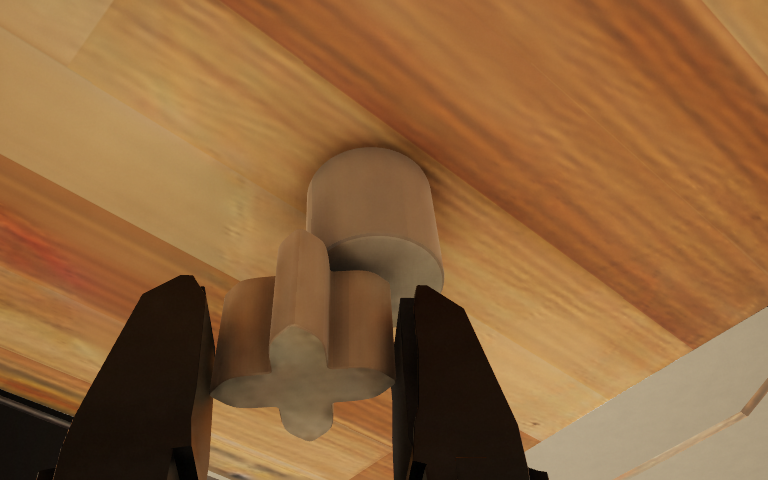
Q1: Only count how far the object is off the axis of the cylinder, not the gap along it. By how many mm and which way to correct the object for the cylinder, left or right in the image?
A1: 13.8 mm right

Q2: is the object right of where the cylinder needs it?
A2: no

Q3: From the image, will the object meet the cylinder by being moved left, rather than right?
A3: No

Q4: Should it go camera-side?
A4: No.

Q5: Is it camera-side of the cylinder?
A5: Yes.
